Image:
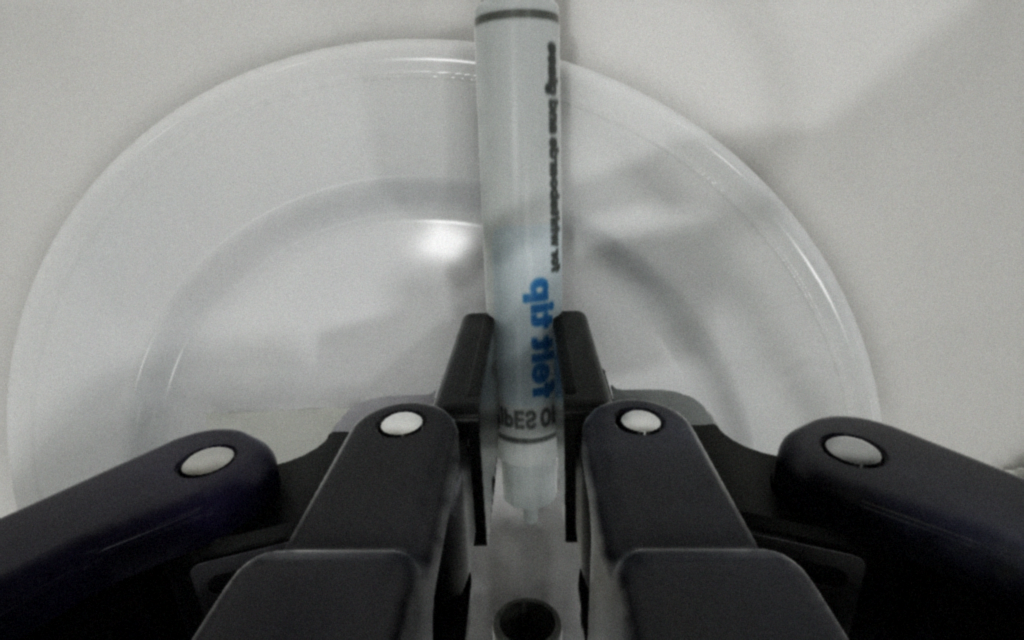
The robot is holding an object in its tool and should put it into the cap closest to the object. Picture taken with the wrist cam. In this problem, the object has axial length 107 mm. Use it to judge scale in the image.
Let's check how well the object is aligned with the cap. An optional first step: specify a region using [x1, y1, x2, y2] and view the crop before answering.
[340, 270, 710, 640]
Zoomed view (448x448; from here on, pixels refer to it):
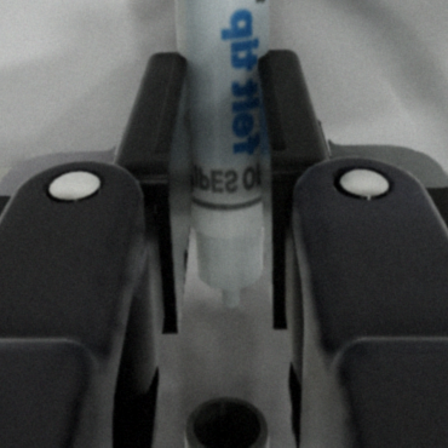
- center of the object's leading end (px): (230, 306)
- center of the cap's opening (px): (226, 426)
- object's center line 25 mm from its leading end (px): (227, 180)
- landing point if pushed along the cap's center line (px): (230, 411)

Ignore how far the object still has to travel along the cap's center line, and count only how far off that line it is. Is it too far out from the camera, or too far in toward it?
Too far out from the camera, 3 mm.

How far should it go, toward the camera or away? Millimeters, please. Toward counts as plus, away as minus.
+3 mm

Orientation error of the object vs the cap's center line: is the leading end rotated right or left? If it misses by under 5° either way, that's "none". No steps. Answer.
none

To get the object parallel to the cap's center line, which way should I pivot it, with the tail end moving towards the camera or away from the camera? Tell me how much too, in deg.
7° away

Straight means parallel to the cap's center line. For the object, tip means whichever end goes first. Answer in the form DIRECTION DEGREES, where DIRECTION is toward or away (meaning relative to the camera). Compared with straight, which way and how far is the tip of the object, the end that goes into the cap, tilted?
away 7
